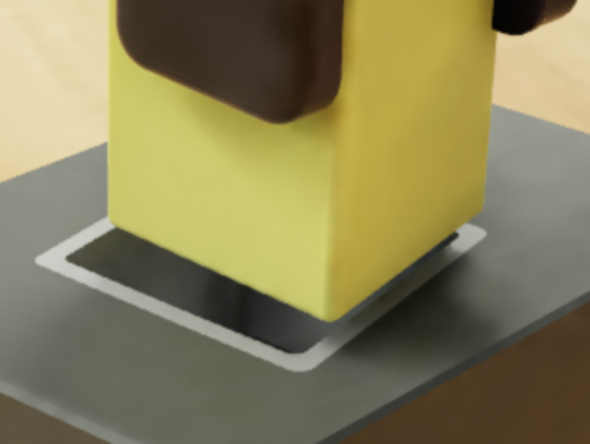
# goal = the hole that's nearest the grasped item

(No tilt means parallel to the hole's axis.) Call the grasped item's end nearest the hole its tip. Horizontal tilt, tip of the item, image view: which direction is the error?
Left
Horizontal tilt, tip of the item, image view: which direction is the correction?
Right
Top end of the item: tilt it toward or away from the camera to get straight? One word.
away
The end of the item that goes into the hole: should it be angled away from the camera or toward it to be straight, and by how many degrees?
Toward the camera, 2.1°
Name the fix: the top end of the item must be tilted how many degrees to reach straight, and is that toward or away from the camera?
2.1 degrees away from the camera
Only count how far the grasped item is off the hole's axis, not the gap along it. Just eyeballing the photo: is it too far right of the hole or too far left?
It's too far right.
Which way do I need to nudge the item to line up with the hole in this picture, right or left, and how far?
Left, 3.1 mm
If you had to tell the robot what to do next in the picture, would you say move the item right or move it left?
I'd say move it left.
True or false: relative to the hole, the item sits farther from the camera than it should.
False
